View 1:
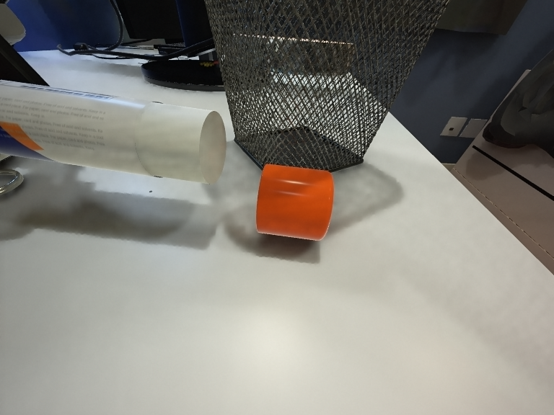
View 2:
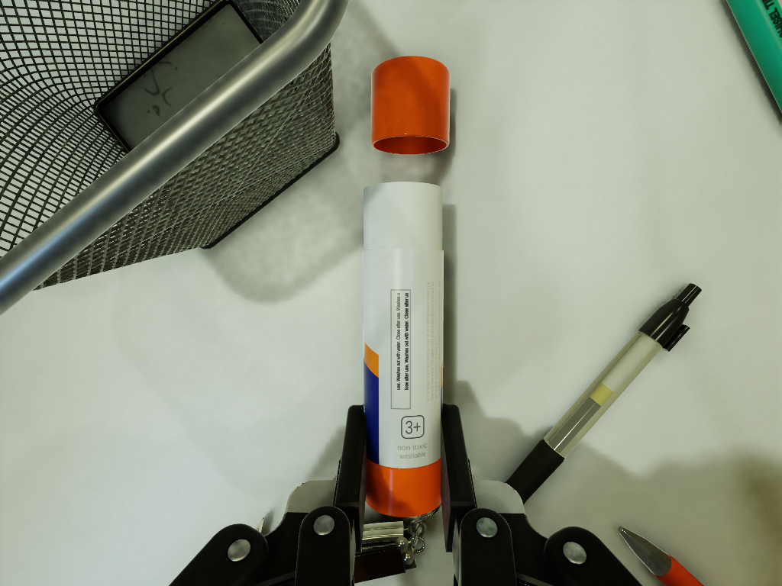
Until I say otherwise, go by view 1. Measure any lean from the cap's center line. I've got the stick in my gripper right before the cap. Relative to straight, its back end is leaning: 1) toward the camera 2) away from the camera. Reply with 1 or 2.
1
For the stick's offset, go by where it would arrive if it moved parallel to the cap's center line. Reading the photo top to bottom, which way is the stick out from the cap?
Toward the top
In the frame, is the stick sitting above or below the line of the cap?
Above
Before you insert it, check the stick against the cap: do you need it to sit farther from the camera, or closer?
Farther
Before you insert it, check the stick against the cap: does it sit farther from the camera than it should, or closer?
Closer
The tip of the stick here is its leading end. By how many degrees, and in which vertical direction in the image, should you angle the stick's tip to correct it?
2° up
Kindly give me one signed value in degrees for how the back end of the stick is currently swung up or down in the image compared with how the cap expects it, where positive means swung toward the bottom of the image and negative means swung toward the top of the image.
-2°
